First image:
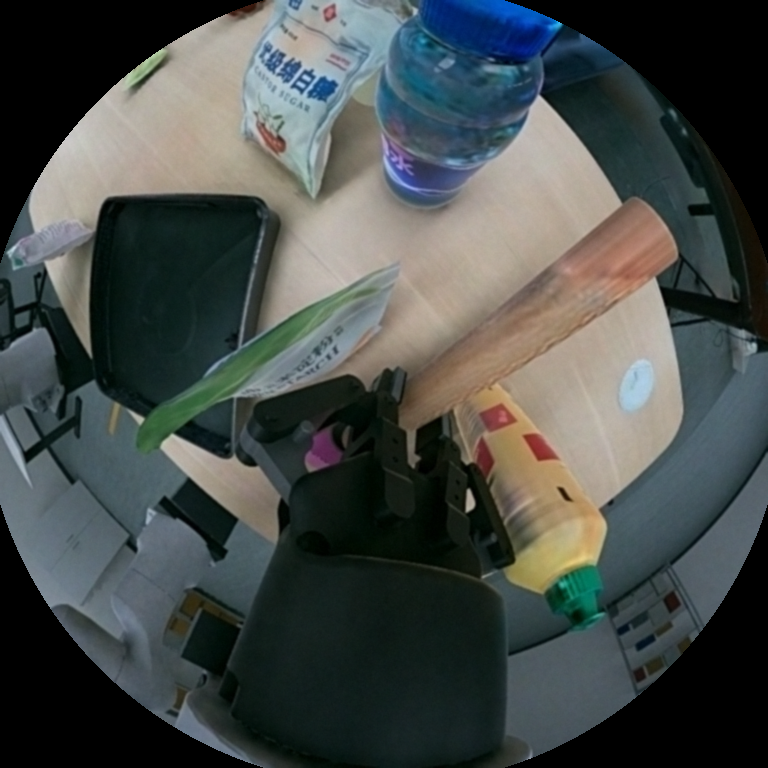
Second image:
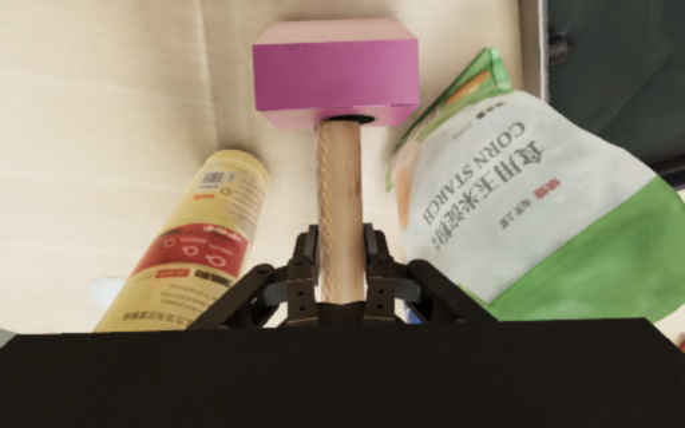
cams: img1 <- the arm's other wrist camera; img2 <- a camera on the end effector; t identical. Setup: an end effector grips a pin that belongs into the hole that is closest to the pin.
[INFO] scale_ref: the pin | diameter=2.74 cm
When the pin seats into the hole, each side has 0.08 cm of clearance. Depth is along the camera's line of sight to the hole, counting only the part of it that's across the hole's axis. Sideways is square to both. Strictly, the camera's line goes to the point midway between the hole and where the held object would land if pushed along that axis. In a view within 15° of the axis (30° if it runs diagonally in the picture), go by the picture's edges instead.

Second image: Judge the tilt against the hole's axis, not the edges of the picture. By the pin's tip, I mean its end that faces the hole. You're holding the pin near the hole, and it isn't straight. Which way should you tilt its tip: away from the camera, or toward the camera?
away

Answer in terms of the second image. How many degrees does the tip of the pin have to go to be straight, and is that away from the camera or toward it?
4°, away from the camera

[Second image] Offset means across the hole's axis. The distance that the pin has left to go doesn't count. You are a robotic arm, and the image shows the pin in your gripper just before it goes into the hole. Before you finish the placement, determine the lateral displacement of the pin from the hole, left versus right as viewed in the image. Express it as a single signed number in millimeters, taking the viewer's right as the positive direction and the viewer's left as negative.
-7.9 mm

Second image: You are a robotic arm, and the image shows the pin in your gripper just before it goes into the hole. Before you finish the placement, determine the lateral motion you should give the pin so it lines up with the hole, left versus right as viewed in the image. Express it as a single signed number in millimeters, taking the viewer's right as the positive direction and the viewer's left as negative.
+7.9 mm
